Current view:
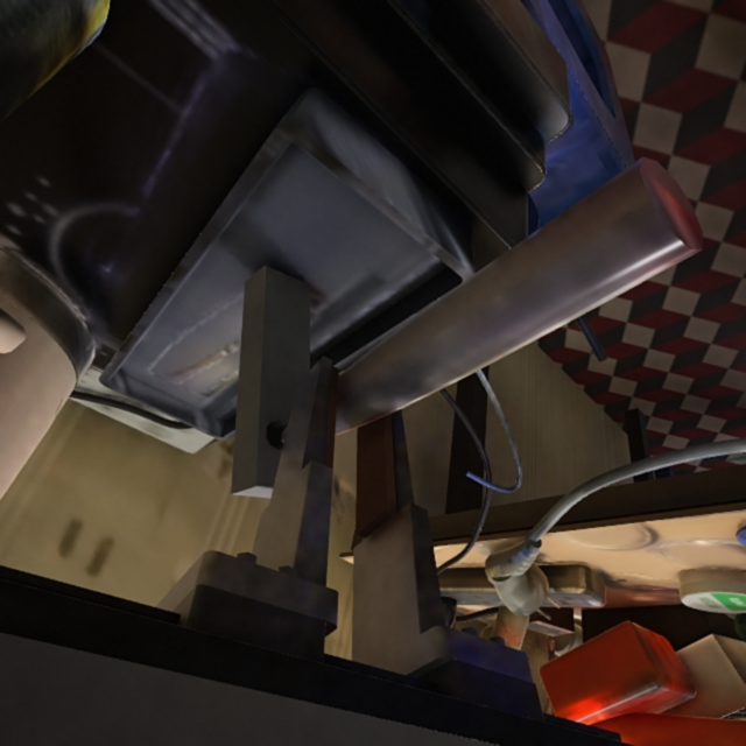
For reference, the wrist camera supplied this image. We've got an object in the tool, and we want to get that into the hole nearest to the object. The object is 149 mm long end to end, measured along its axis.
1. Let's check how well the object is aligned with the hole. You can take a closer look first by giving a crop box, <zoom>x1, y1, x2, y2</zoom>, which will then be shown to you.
<zoom>220, 370, 340, 490</zoom>
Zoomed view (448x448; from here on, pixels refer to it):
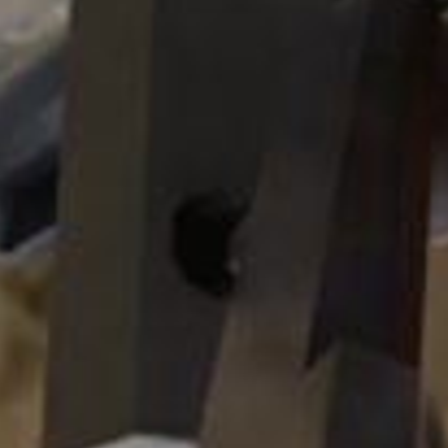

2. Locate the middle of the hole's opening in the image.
[219, 241]

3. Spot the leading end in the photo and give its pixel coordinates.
[261, 256]

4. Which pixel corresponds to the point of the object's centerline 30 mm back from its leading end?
[402, 169]

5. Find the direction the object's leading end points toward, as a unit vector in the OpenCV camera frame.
[-0.55, 0.36, 0.75]

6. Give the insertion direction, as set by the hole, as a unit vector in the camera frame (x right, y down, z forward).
[-0.69, 0.32, 0.65]

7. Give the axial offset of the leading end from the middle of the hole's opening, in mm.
6.9 mm

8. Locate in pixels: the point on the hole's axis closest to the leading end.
[256, 226]

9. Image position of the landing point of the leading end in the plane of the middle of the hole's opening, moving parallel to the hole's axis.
[223, 271]

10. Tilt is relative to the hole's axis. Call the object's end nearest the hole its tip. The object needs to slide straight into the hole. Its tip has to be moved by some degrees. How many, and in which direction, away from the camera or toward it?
9 degrees, toward the camera.

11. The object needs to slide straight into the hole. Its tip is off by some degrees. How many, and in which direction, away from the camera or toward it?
9 degrees, away from the camera.

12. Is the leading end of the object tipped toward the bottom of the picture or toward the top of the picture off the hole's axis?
Down

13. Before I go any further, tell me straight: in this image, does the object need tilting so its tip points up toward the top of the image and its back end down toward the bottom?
Yes

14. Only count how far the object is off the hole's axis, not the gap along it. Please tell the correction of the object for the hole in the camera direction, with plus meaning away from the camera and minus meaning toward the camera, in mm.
+0.9 mm

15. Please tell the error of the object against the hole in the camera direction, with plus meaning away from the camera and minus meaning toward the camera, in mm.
-0.9 mm
